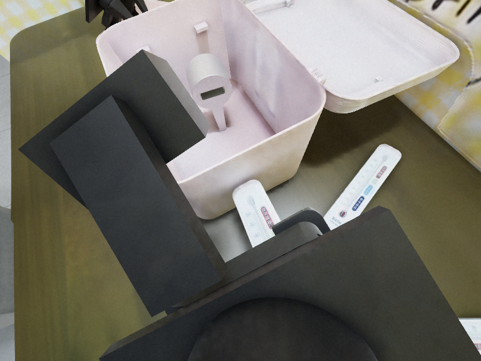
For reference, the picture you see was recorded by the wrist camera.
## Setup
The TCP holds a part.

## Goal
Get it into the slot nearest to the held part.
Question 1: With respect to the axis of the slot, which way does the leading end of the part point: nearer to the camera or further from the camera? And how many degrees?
13.0° further
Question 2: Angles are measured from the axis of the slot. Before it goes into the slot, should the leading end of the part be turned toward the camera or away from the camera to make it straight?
toward
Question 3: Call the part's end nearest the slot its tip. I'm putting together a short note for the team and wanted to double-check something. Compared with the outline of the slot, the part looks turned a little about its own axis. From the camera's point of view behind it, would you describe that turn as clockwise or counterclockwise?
Counterclockwise
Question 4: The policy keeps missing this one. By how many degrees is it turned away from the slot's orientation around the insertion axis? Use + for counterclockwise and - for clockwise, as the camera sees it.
11.0°
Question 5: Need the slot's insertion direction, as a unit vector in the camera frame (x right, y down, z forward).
[-0.30, -0.87, 0.40]
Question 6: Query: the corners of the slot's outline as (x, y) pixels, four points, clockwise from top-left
[199, 93], [224, 86], [225, 93], [202, 100]
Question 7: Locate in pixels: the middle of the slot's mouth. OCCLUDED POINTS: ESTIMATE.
[212, 93]
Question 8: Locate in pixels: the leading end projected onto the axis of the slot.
[244, 185]
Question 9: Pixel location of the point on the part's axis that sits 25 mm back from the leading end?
[254, 206]
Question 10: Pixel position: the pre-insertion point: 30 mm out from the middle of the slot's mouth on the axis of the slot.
[219, 111]
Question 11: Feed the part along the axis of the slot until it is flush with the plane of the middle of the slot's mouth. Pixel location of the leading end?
[213, 94]
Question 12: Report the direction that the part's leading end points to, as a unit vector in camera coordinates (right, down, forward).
[-0.33, -0.73, 0.60]
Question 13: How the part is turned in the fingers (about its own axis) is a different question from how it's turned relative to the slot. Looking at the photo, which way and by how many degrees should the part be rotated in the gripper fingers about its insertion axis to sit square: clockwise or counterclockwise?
counterclockwise, 5.2°
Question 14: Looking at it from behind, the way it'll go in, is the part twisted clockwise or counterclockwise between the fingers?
clockwise
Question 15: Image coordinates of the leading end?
[244, 185]
